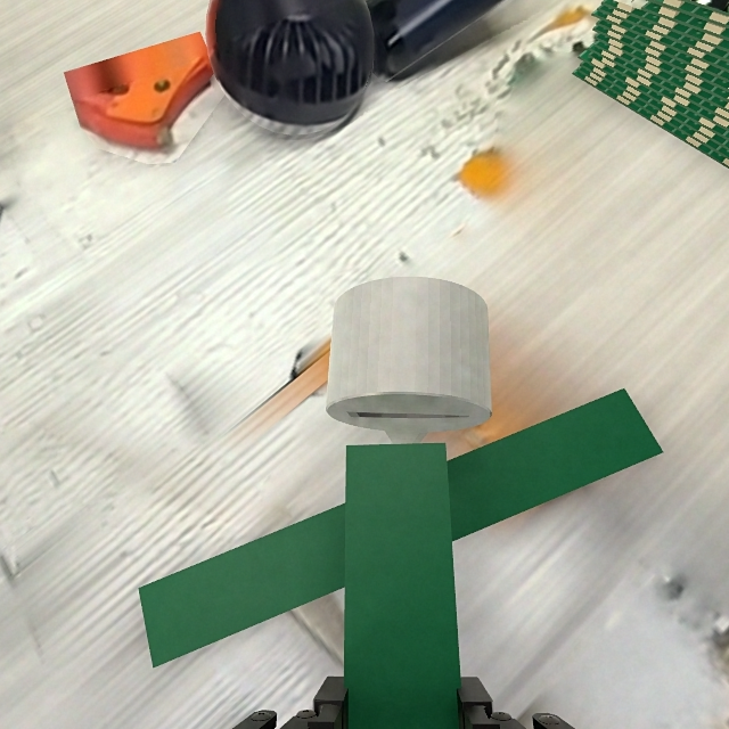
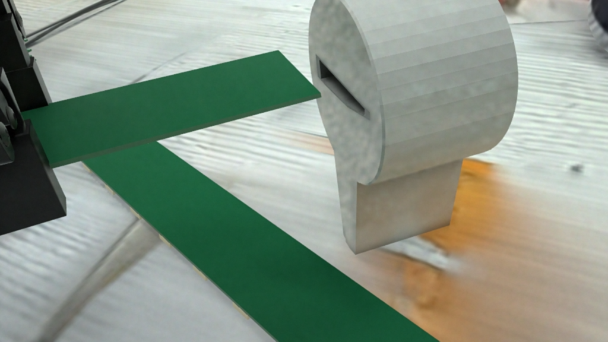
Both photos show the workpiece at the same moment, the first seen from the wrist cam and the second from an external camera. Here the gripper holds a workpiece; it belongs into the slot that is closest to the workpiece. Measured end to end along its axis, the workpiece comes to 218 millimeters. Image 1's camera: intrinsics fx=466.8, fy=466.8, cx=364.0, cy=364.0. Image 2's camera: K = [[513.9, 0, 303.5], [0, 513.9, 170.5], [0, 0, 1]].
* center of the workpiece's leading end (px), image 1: (395, 444)
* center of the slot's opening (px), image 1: (407, 416)
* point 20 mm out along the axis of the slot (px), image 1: (406, 478)
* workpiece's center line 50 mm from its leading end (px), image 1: (400, 626)
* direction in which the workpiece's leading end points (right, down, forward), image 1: [0.00, -0.94, 0.34]
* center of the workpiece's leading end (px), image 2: (299, 74)
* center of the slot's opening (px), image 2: (340, 92)
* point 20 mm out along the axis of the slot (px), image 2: (271, 108)
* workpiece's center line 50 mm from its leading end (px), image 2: (110, 121)
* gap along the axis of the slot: 10.4 mm
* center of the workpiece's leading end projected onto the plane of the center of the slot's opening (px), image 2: (334, 66)
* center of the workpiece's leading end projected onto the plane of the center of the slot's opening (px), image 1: (396, 411)
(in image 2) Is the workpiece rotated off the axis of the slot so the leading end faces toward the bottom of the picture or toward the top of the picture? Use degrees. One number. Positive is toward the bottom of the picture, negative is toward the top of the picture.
-1.1
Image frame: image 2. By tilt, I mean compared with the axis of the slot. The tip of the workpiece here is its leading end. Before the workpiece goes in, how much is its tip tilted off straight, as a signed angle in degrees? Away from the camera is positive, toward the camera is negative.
+3.0°
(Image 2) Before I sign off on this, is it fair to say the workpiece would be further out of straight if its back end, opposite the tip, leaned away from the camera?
No
